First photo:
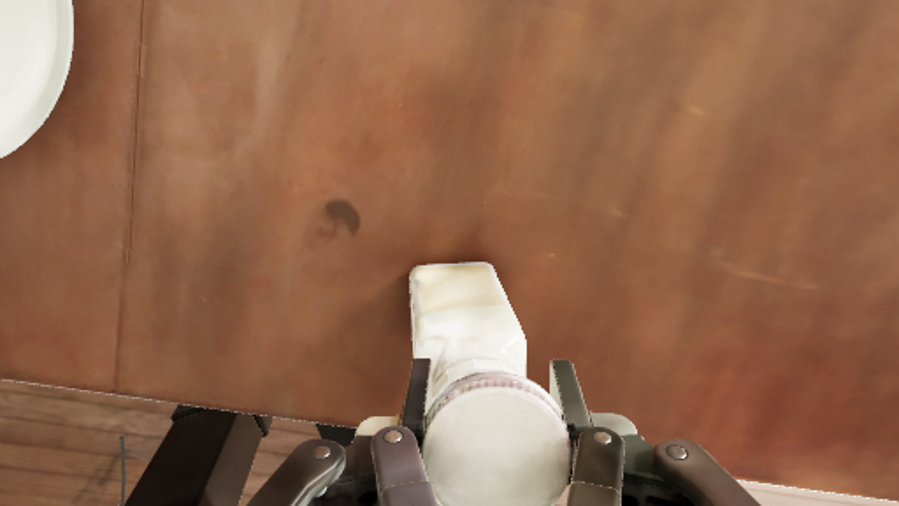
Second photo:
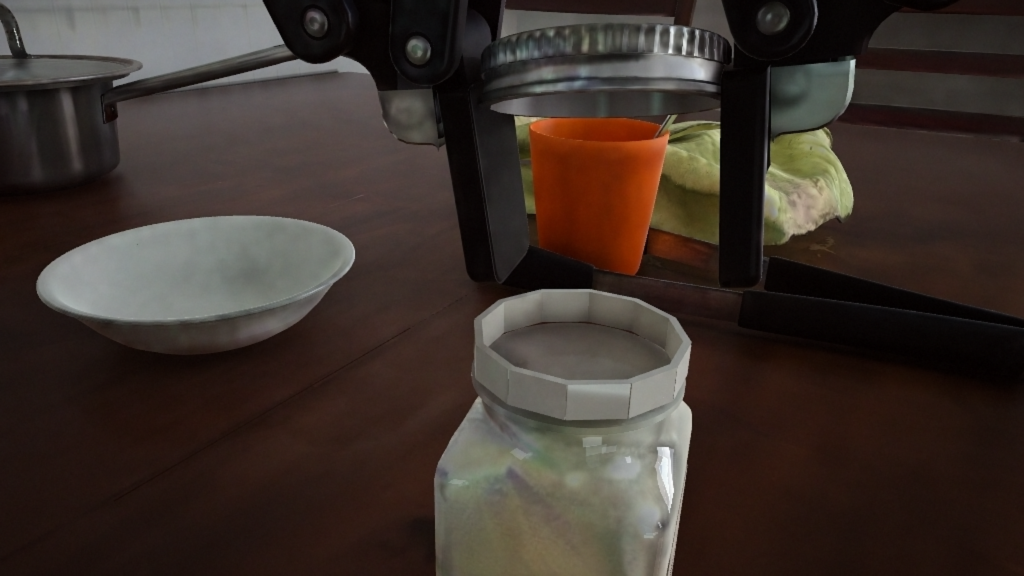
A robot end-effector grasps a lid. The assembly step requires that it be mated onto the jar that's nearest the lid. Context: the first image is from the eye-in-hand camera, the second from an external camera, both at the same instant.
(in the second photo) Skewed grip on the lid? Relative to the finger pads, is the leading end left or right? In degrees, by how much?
Left, 1°
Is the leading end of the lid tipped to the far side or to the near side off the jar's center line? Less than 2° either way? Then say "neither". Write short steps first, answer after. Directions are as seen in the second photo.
If it were straight, the lid would be seen about 81° from end-on
It's seen about 96° from end-on
Its tail end leans 96 - 81 = 15° to the far side, so its leading end points to the near side
Answer: Near side
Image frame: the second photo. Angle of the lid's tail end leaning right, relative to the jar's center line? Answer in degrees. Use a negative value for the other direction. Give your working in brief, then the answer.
Leading end at [603, 108]
10 mm back along its center line: [604, 49]
If it were straight, that would be at [607, 48]
The difference has a component of 3.1 px left
At about 5.82 px/mm, that's 3.1 / 5.82 = 0.5 mm
Its tail end leans asin(0.5 / 10) = 3° that way, so its leading end points right
Answer: -3
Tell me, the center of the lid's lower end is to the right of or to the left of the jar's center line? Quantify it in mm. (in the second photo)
Right, 1.4 mm
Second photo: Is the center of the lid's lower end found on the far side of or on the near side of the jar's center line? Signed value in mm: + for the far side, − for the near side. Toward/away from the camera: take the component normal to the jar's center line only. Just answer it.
14.9
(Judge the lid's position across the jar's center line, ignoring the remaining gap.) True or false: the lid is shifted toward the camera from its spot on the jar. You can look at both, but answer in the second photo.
False
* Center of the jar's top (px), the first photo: [481, 415]
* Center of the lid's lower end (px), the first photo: [494, 444]
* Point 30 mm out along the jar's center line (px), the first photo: [495, 470]
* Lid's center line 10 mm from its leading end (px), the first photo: [496, 459]
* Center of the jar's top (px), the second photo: [580, 330]
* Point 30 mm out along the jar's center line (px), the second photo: [591, 163]
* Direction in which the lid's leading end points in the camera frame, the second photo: [0.00, 0.99, 0.14]
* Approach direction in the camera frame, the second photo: [-0.02, 0.92, 0.39]
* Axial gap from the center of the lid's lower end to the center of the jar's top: 36.5 mm
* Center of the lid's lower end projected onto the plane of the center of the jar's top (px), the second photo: [590, 297]
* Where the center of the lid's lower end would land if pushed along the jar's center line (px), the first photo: [477, 379]
